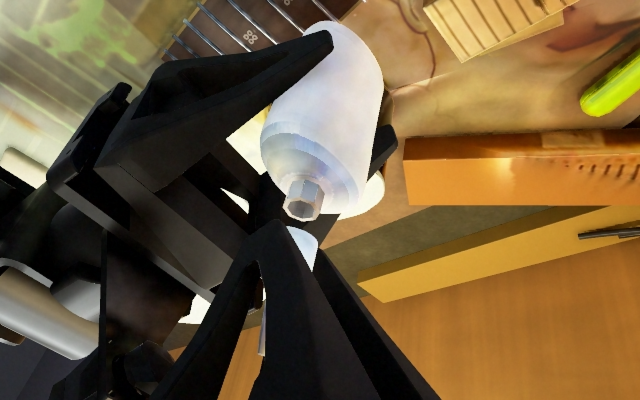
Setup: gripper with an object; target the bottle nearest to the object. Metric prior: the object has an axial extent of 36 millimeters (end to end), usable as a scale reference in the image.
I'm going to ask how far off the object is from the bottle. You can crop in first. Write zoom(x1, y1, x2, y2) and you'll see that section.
zoom(200, 140, 430, 370)
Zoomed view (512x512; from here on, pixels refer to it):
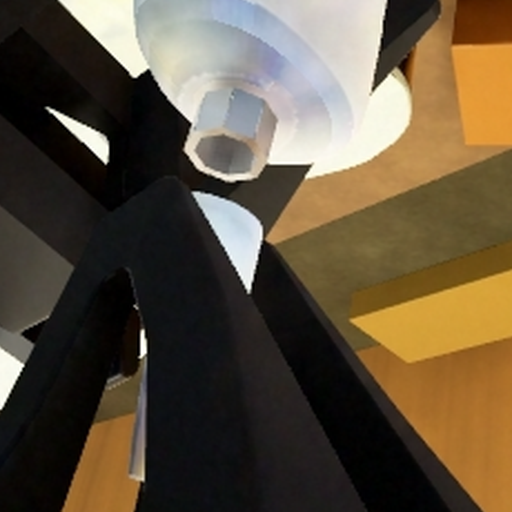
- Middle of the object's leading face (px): (204, 222)
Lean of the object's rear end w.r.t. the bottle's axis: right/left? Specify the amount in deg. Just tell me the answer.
Right, 1.8°
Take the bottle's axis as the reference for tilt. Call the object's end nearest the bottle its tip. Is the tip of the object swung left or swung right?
It's swung left.
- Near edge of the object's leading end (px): (213, 195)
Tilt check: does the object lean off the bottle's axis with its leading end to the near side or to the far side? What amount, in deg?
Near side, 6.5°
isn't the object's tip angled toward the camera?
yes
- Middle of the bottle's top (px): (225, 155)
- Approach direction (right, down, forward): [0.20, -0.75, 0.63]
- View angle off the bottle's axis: 53.0°
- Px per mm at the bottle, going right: 6.9
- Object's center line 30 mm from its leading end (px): (149, 434)
